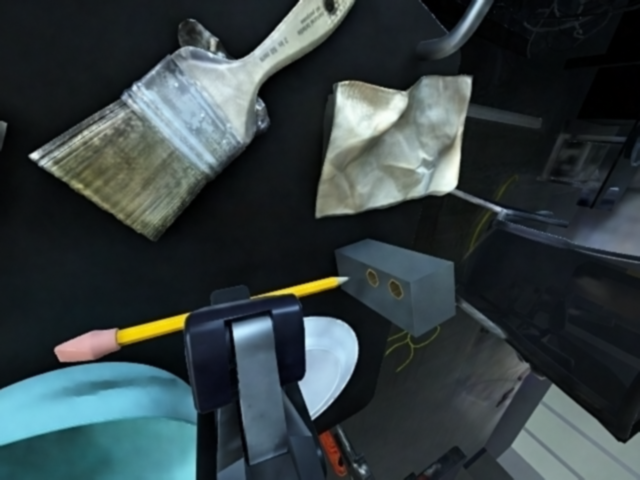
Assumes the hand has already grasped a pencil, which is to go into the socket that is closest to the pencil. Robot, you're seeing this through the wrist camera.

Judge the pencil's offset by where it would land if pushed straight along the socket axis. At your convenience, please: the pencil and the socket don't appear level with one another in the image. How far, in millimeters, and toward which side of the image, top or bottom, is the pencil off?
Toward the top, 6.6 mm
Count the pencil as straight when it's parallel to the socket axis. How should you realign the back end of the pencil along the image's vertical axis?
Tilt it down
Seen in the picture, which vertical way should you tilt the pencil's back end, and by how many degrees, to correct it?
Down, 6°
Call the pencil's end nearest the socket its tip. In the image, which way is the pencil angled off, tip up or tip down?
Tip down
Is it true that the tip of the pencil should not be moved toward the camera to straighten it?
No
